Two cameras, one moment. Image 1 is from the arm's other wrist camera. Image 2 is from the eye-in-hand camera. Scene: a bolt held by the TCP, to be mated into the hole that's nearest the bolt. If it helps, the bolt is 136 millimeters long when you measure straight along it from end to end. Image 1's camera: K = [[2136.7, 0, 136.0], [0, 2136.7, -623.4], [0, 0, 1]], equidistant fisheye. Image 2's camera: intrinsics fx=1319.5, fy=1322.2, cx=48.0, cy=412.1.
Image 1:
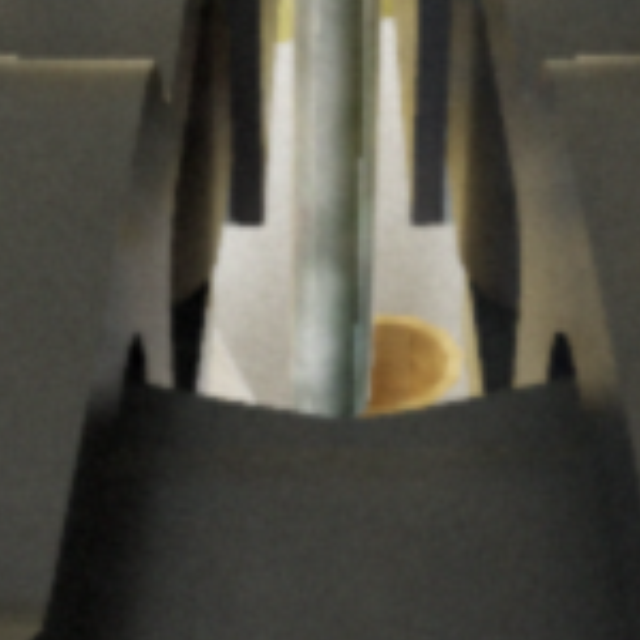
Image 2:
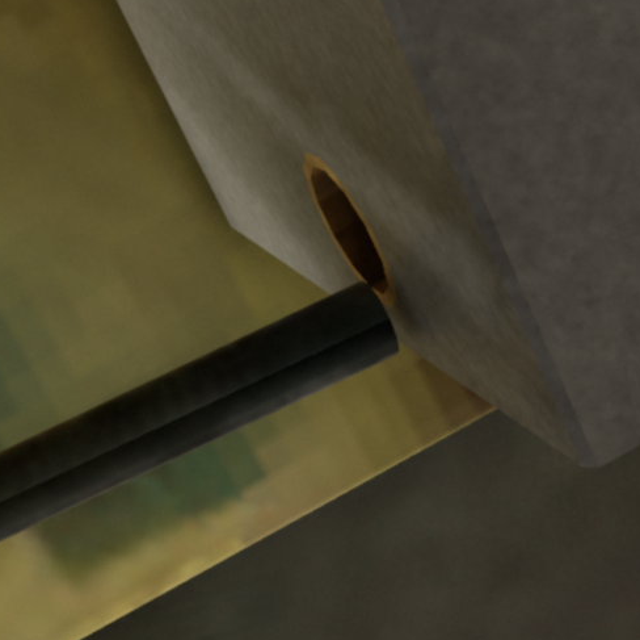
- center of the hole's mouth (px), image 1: (377, 364)
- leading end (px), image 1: (329, 398)
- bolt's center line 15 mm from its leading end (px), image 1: (333, 226)
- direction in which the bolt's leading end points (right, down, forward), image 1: [0.02, 0.99, 0.16]
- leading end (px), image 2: (379, 317)
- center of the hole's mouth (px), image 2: (348, 230)
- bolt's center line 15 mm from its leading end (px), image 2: (185, 409)
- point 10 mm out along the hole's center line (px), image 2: (226, 300)
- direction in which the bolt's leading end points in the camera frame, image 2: [0.90, -0.43, -0.04]
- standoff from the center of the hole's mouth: 2 mm
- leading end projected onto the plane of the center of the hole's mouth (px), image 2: (400, 305)
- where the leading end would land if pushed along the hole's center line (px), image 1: (330, 416)
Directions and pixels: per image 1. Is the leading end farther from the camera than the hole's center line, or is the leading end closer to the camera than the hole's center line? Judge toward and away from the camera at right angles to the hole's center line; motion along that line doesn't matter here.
closer
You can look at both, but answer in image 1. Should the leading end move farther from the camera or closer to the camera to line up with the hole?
farther
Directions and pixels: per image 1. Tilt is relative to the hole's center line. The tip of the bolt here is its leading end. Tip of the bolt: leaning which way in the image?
Left
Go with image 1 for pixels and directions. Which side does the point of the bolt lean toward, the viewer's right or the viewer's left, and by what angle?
The viewer's left, 3°
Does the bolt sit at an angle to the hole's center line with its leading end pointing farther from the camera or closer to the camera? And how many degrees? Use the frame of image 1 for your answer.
2° closer
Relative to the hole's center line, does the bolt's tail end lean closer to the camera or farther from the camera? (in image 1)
farther
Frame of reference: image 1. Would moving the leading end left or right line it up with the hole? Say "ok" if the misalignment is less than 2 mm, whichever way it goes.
right
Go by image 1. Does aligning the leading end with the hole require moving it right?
yes
